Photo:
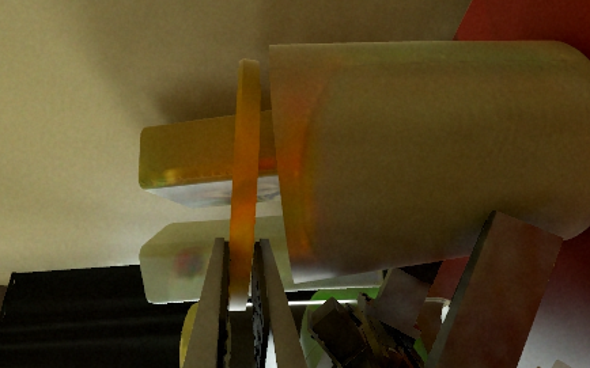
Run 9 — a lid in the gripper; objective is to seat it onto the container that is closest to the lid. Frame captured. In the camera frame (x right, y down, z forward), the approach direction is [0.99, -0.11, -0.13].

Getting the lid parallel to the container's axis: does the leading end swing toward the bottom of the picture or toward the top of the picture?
Up
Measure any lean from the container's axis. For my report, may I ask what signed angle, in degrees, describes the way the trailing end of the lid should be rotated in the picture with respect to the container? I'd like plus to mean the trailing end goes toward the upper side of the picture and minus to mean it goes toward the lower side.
-8.9°
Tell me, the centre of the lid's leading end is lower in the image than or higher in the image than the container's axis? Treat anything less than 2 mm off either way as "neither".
Lower
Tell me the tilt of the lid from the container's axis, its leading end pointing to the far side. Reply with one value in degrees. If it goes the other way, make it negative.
12.4
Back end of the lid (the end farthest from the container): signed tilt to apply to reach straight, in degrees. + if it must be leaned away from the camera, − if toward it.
12.4°
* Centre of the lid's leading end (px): (249, 186)
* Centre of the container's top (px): (283, 166)
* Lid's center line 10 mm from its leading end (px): (232, 185)
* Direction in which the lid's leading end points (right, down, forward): [1.00, 0.05, 0.07]
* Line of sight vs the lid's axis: 86.9 degrees
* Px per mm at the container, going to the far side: 0.1
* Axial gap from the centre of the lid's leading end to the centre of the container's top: 21 mm
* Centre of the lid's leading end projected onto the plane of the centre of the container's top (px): (285, 182)
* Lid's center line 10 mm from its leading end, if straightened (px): (232, 187)
